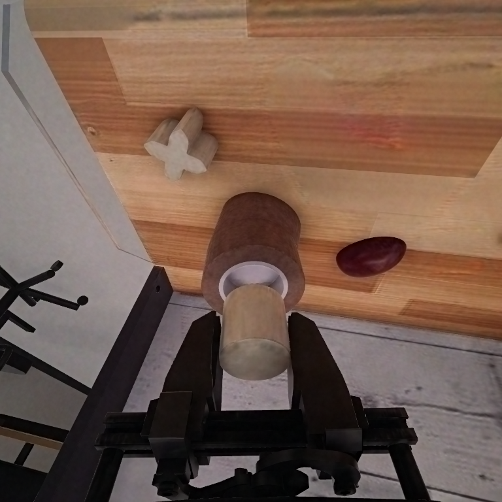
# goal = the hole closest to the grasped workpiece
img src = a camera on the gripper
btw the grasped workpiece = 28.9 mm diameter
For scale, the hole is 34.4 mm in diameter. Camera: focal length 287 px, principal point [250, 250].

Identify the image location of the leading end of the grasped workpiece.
[254, 305]

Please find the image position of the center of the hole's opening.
[253, 288]

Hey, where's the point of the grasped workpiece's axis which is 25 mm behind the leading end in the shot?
[254, 351]

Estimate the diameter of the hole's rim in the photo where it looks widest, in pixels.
61 px

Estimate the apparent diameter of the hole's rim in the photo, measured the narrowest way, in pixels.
45 px

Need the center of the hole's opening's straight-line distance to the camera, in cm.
16.4 cm

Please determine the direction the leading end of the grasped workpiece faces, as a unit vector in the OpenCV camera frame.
[-0.01, -0.58, 0.82]

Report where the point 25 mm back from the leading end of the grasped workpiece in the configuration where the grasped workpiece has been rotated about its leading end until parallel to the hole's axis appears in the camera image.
[255, 351]

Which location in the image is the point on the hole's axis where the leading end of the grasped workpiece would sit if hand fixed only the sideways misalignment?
[254, 321]

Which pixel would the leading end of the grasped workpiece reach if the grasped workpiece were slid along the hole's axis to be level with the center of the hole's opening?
[252, 273]

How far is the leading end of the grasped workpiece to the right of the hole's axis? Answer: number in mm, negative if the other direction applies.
0.0

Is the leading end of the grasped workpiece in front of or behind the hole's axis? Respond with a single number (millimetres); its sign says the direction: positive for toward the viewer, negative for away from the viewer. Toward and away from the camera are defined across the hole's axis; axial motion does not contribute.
10.9

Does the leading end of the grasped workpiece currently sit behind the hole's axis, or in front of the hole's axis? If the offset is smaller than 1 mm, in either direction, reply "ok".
in front

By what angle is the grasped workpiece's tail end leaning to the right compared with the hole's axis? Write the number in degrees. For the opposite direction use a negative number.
-1

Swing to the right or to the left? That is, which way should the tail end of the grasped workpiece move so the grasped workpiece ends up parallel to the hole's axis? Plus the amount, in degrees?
right, 1°
